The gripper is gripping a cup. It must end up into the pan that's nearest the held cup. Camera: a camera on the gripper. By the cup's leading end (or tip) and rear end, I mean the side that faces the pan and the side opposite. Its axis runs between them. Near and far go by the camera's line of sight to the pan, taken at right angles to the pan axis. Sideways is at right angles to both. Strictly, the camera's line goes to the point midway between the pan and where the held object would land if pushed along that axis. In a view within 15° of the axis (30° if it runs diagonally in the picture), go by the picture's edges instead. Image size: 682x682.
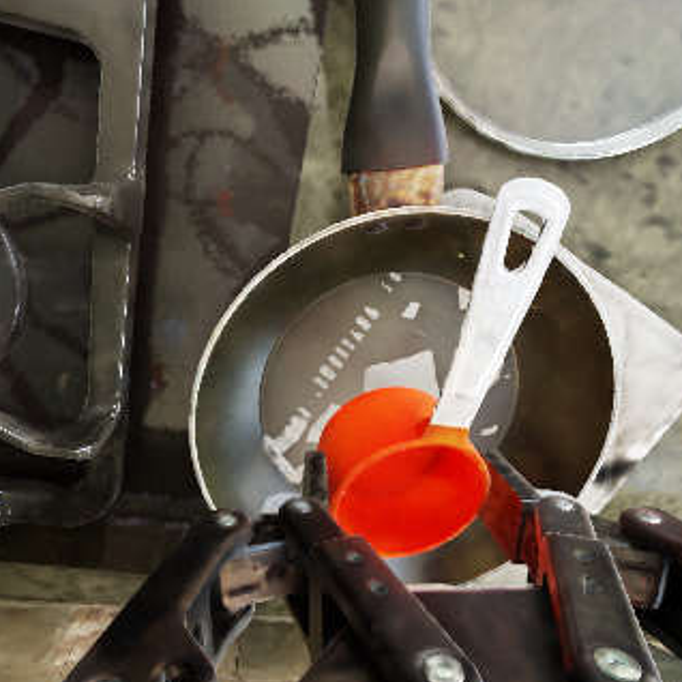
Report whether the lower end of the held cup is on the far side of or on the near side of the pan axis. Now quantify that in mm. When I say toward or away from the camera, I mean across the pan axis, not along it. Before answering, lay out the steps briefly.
Leading end at [383, 441], pan at [409, 436]
Gap along the axis ≈ 35.9 mm
Pushed straight in, it lands at [366, 403]
Its miss has a component of 48.6 px to the near side
Scale that way ≈ 1.93 px/mm
Offset = 48.6 / 1.93 = 25.2 mm
Answer: Near side, 25.2 mm
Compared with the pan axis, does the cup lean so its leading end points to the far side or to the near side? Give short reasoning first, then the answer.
Leading end at [383, 441]
30 mm back along its center line: [409, 500]
If it were straight, that would be at [403, 485]
The difference has a component of 16.6 px to the far side
At about 2.57 px/mm, that's 16.6 / 2.57 = 6.5 mm
Its rear end leans asin(6.5 / 30) = 13° that way, so its leading end points to the near side
Answer: Near side
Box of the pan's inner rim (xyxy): [195, 212, 614, 596]
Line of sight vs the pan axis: 32°
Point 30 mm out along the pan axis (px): [428, 470]
